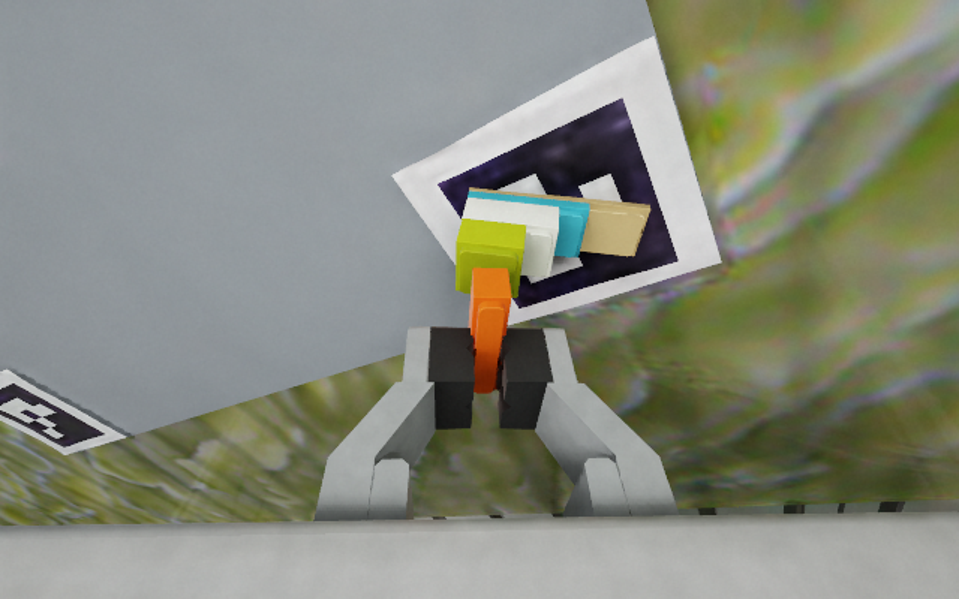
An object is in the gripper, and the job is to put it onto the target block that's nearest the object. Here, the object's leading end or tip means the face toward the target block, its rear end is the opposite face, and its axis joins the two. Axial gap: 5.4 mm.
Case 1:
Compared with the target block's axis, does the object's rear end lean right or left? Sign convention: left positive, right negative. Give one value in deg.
-9
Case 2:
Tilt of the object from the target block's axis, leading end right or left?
Left
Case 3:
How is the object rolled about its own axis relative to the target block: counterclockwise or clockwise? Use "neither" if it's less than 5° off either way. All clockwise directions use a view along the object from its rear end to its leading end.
neither
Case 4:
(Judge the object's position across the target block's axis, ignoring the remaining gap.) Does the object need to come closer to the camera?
Yes.
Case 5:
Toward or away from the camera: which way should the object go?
Toward the camera
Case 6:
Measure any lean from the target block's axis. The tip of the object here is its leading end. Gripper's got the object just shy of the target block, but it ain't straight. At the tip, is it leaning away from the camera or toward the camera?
Away
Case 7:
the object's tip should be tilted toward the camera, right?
yes
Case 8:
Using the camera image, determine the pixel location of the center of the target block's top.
(487, 276)
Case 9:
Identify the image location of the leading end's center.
(484, 318)
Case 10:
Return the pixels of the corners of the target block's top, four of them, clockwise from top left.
(458, 249), (519, 256), (513, 300), (458, 293)
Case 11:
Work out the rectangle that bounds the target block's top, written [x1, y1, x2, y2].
[458, 249, 519, 300]
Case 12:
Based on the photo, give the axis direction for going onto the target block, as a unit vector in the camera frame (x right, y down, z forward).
[0.13, -0.68, 0.72]
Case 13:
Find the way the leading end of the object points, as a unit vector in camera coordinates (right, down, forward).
[-0.04, -0.68, 0.73]
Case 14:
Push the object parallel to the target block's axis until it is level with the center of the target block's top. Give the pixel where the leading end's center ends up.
(487, 303)
